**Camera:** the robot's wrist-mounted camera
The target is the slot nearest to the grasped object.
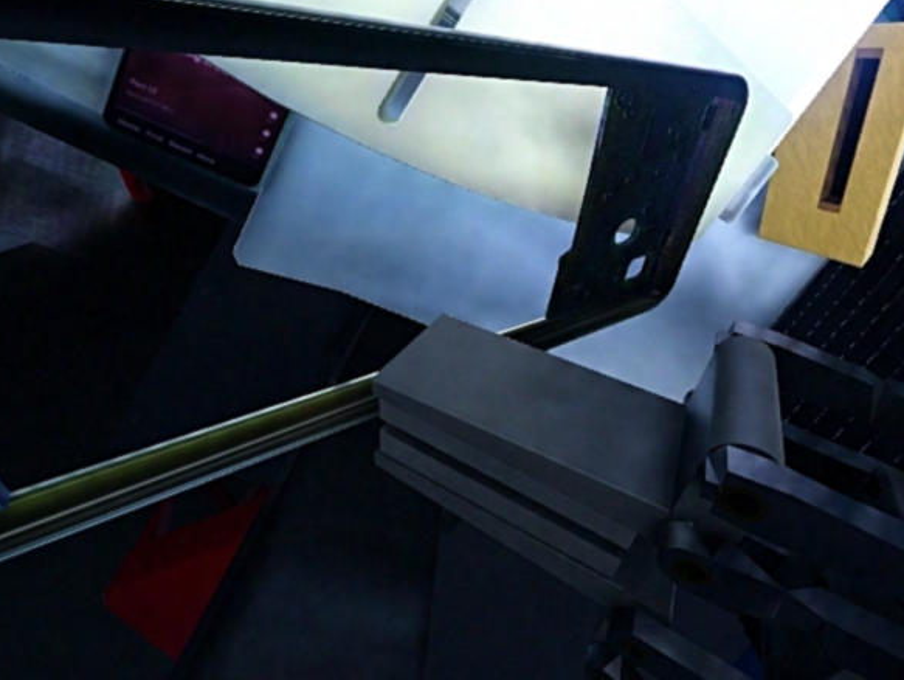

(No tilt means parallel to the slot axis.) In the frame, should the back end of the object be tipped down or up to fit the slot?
down
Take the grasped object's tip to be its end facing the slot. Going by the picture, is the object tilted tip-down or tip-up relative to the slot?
tip-down
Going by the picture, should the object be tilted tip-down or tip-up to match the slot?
tip-up
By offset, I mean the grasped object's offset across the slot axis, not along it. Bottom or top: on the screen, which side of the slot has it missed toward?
bottom
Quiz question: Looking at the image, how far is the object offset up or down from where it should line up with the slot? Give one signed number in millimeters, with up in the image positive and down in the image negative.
-5.0 mm
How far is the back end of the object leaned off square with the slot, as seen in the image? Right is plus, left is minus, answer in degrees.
-8°
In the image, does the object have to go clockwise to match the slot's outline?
No.
